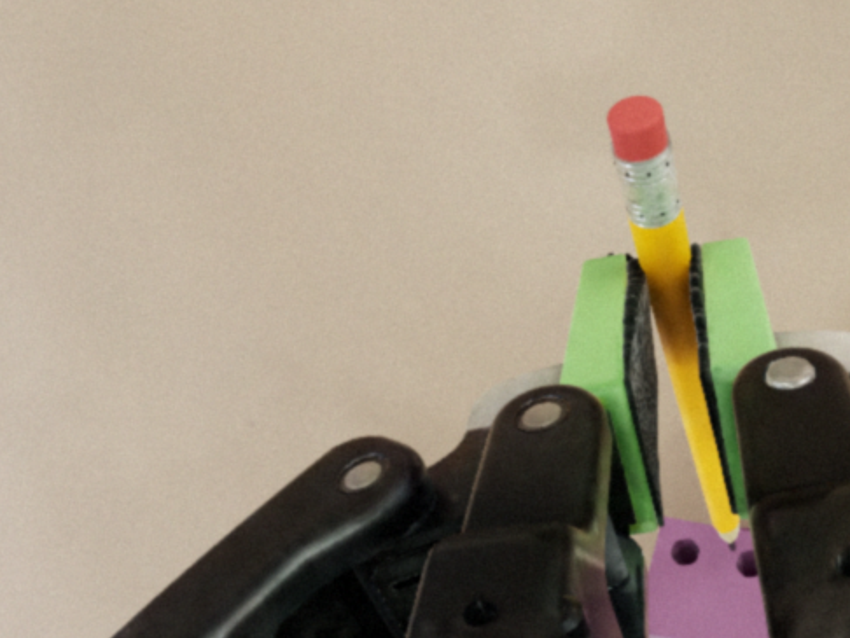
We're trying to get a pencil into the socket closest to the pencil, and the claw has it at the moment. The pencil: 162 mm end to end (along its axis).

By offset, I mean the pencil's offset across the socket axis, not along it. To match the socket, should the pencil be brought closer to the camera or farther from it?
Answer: Closer

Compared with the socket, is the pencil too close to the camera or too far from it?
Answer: Too far

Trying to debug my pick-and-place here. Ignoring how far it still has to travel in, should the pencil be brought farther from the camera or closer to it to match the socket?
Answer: Closer

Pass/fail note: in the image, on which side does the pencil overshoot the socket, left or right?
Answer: Left

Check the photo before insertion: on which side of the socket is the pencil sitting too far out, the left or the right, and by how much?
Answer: The left, 4.4 mm

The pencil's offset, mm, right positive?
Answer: -4.4 mm
